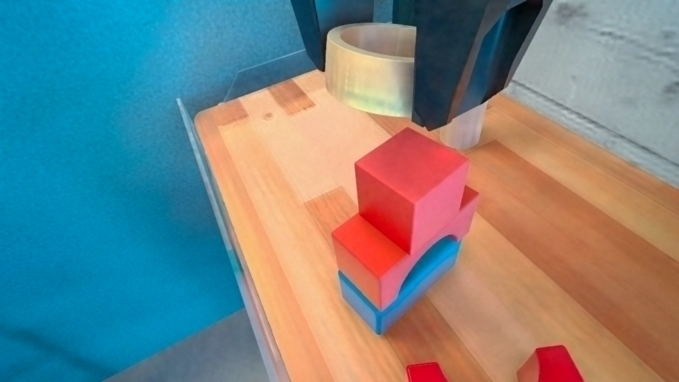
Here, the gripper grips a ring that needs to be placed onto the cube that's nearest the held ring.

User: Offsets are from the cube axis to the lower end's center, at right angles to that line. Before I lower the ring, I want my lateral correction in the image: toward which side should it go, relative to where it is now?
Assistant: The right.

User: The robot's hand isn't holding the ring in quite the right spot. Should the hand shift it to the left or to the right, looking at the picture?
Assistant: It should shift it to the right.

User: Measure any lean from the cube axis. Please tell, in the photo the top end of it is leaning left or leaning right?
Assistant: right

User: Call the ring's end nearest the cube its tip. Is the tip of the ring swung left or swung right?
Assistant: It's swung left.

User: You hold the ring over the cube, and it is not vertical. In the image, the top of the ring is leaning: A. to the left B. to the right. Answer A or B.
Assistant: B

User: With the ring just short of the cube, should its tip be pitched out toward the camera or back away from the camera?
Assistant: Back away from the camera

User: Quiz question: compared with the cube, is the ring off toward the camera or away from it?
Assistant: Away from it

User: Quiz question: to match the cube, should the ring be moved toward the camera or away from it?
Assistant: Toward it
